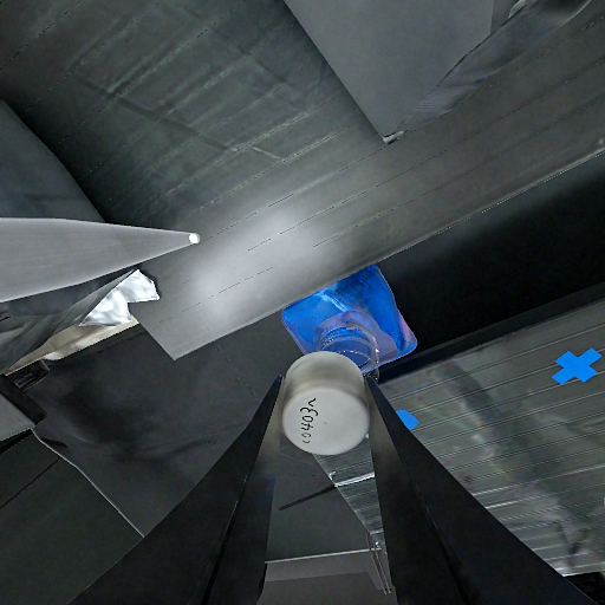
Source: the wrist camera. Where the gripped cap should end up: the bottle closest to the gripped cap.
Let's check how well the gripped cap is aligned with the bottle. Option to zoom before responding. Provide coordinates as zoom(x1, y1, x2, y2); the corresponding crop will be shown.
zoom(260, 320, 440, 500)
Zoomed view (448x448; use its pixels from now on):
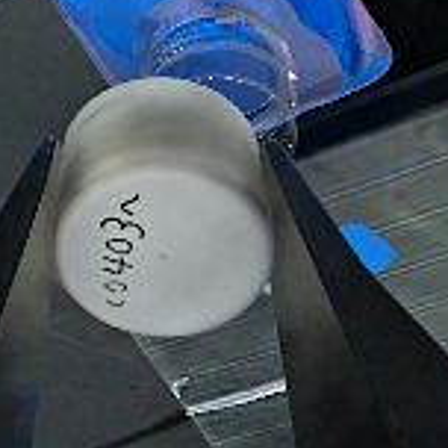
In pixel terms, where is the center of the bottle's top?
[216, 142]
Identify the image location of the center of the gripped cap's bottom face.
[159, 162]
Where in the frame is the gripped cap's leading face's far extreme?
[161, 241]
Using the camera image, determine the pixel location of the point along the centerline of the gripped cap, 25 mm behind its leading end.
[163, 254]
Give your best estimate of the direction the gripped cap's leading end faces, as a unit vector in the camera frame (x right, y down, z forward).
[0.05, -0.35, 0.94]
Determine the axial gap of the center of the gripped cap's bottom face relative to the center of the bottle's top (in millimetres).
6.9 mm
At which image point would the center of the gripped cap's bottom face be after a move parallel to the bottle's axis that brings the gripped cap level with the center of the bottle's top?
[161, 141]
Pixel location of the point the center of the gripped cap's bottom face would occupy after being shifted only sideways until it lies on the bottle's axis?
[217, 163]
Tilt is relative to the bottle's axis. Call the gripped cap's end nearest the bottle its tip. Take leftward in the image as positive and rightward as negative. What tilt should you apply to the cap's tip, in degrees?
-3°
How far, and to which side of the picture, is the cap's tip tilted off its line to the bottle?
3° to the left
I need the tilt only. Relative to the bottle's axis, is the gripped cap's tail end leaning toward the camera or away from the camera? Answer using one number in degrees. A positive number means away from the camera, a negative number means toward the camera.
-2
